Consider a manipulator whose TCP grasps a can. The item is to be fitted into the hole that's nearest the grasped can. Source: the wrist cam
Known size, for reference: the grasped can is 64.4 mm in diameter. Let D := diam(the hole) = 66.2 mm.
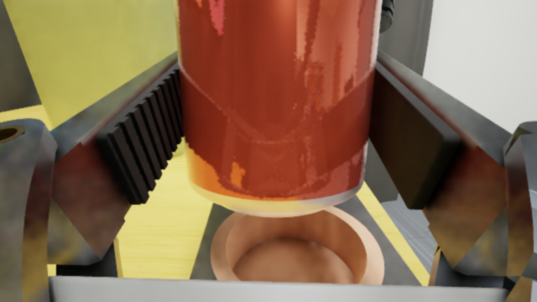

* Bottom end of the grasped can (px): (274, 188)
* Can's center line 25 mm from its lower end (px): (275, 124)
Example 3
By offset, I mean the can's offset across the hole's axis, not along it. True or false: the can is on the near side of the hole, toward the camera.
True
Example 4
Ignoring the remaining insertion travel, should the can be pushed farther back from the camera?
Yes.
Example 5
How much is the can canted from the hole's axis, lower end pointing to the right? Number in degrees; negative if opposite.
0.7
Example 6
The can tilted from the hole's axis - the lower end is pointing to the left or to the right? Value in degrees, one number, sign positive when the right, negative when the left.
0.7
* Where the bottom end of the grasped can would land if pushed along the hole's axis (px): (273, 258)
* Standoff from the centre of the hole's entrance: 35.4 mm
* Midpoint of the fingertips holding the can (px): (276, 69)
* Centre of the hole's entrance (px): (294, 241)
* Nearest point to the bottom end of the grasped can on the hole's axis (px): (298, 175)
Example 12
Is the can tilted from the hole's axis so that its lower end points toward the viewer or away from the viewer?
Toward
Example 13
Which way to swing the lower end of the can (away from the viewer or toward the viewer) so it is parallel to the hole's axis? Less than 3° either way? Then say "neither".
Away
